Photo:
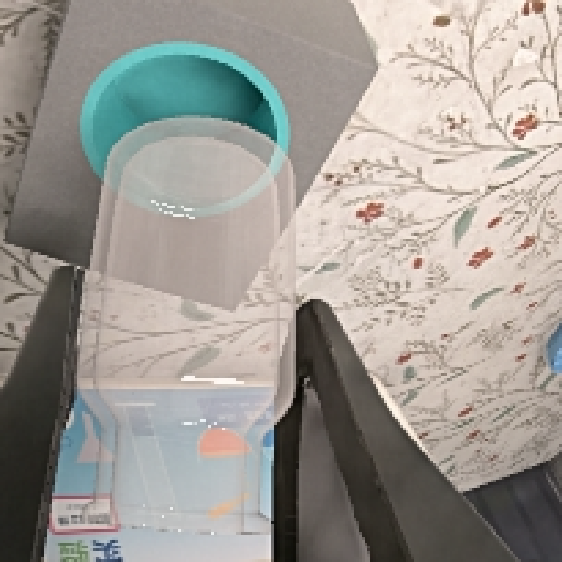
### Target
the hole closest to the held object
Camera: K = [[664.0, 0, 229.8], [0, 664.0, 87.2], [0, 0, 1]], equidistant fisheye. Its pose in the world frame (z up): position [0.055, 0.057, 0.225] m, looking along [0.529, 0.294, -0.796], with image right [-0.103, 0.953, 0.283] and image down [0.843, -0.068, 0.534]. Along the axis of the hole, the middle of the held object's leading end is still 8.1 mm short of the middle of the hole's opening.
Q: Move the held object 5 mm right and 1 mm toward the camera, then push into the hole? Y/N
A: No. That move goes the wrong way. Swing the held object's back end 23° toward the camera, pivoting on its leading end. Shift the held object 5 mm left and 1 mm toward the camera. Then push it straight in.
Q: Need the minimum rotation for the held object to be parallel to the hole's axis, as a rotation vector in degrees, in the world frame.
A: [0, -22, -7]
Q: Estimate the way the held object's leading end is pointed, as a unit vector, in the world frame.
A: [-0.35, 0.27, -0.90]
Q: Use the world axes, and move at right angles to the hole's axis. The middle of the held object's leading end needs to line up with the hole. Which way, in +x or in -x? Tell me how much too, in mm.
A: 1 mm -x
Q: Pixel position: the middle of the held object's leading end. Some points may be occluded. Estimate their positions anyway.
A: (201, 161)
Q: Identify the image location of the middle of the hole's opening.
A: (183, 137)
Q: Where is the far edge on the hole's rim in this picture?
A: (177, 207)
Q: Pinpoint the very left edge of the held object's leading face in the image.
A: (114, 152)
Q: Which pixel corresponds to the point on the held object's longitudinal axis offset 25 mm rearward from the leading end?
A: (193, 261)
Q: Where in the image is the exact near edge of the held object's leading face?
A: (207, 111)
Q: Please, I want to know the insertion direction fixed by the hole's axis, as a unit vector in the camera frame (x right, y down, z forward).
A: [0.01, -0.50, 0.87]
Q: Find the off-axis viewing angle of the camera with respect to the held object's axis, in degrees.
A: 59
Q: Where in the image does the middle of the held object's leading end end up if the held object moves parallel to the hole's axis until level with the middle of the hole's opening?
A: (202, 141)
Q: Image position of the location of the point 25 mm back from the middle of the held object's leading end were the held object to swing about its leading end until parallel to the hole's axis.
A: (195, 234)
